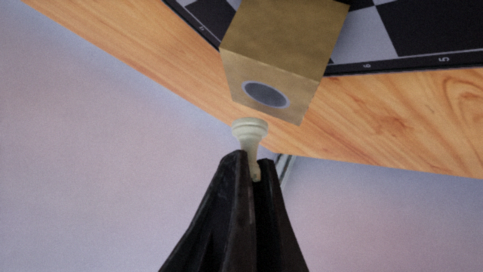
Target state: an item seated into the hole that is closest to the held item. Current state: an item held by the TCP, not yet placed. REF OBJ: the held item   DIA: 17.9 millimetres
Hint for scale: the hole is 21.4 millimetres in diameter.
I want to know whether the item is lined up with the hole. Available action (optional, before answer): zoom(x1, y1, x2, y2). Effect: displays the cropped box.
zoom(180, 40, 320, 180)
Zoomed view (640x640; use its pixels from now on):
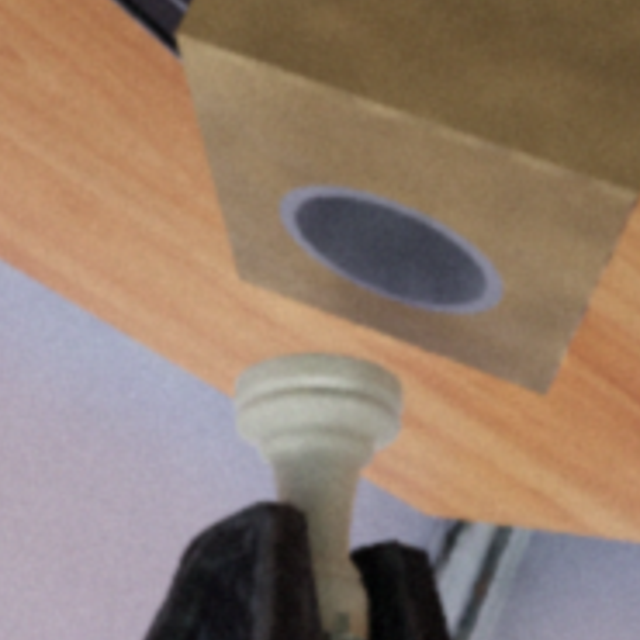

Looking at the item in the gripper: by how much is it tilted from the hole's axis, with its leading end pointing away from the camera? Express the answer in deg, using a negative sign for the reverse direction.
9

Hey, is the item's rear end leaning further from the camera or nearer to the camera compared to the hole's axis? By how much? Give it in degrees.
9° nearer

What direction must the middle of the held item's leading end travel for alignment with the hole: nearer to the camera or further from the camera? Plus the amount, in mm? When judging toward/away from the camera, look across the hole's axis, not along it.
5.8 mm nearer

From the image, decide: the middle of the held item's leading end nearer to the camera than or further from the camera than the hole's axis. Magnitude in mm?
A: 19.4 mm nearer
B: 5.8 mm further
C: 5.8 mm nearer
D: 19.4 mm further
B

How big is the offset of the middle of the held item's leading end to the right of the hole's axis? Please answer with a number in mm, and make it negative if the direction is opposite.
-1.2

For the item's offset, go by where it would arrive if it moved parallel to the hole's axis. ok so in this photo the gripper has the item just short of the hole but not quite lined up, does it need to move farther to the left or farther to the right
farther to the right

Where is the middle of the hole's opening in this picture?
[389, 253]

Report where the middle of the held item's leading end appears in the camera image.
[319, 385]

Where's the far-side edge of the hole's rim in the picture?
[374, 286]

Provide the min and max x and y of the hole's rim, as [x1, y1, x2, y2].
[295, 195, 486, 305]

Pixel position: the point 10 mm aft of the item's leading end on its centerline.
[316, 475]

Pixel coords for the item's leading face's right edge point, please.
[401, 393]

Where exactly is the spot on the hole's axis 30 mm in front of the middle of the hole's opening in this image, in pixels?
[274, 514]

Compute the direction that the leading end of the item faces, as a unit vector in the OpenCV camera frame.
[0.04, -0.94, 0.34]

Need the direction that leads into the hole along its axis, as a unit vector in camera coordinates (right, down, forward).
[0.40, -0.89, 0.21]

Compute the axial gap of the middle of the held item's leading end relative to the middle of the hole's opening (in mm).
14.5

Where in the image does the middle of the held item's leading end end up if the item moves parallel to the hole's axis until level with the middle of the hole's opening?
[371, 267]

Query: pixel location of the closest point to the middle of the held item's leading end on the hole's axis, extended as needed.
[335, 376]

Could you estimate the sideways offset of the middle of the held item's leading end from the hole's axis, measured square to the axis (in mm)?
5.9
